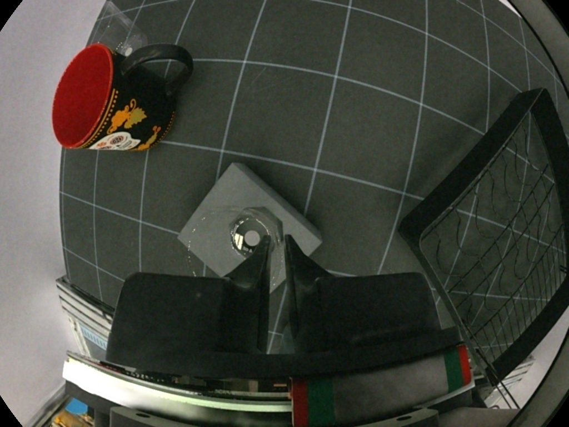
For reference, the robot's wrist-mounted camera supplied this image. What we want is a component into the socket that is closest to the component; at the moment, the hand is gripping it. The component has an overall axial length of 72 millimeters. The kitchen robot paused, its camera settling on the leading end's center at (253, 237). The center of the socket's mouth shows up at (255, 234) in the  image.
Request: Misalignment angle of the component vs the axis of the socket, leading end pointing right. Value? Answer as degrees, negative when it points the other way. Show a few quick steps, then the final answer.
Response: Leading end at (253, 237)
50 mm back along its center line: (239, 249)
If it were straight, that would be at (239, 256)
The difference has a component of 0.8 px right
At about 1.35 px/mm, that's 0.8 / 1.35 = 0.6 mm
Its rear end leans asin(0.6 / 50) = 1° that way, so its leading end points left
Answer: -1
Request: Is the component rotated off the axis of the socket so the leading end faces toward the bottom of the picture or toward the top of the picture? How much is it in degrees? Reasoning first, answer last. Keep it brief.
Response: Leading end at (253, 237)
50 mm back along its center line: (239, 249)
If it were straight, that would be at (239, 256)
The difference has a component of 7.7 px toward the top of the picture
At about 1.32 px/mm, that's 7.7 / 1.32 = 5.8 mm
Its rear end leans asin(5.8 / 50) = 7° that way, so its leading end points toward the bottom of the picture
Answer: Down, 7 degrees
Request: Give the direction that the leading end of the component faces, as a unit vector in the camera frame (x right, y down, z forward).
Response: [0.07, -0.07, 0.99]
